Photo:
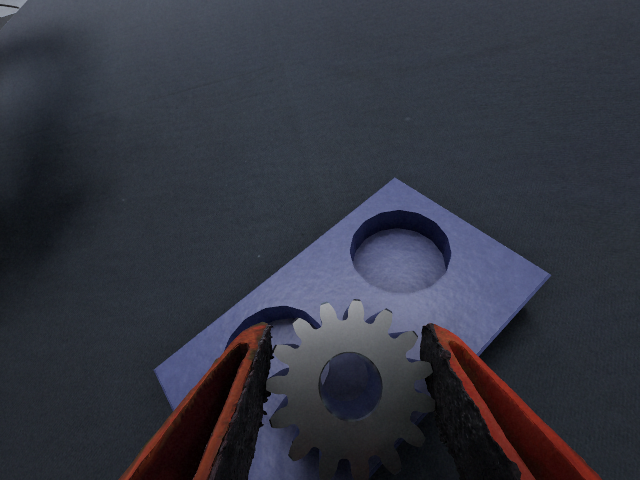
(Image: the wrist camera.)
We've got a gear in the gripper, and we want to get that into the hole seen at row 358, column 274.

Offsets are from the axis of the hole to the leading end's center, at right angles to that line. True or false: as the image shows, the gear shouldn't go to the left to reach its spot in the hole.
False
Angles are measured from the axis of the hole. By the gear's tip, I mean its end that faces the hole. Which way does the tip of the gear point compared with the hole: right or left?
Left
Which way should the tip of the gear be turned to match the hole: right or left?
Right
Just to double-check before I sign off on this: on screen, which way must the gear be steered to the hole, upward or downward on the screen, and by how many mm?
Upward, 10.2 mm
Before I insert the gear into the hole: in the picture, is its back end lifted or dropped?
Dropped
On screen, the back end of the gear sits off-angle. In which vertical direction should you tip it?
Up
